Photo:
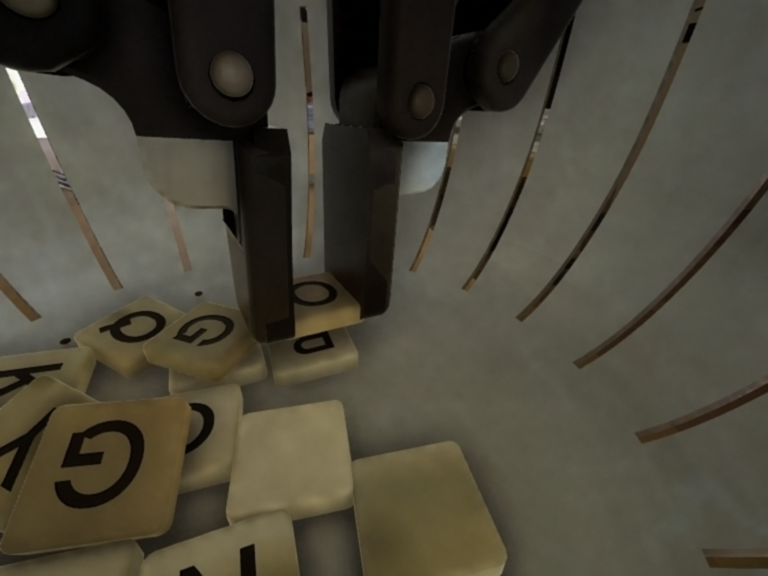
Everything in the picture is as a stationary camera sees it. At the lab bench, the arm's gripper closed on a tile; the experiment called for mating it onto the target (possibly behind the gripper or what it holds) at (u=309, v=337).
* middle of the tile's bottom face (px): (311, 310)
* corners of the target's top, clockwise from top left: (263, 323), (337, 308), (360, 353), (273, 375)
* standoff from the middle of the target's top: 6.9 mm
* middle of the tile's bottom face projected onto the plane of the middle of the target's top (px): (313, 334)
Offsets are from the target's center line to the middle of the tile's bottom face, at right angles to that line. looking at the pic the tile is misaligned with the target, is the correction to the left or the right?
to the left
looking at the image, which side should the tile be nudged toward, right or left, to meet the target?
left
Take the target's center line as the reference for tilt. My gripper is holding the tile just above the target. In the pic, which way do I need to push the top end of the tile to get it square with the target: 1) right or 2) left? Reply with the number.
2
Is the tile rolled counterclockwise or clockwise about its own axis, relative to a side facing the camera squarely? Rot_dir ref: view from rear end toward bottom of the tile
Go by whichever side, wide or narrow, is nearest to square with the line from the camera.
counterclockwise
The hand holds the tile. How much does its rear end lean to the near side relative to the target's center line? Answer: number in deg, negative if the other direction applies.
-3
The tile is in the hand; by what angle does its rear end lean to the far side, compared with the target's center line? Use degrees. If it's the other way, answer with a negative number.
3
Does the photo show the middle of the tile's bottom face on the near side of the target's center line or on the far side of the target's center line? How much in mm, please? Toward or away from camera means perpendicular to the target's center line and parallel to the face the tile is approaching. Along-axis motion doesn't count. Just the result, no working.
far side, 1.1 mm
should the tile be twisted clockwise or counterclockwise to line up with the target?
clockwise
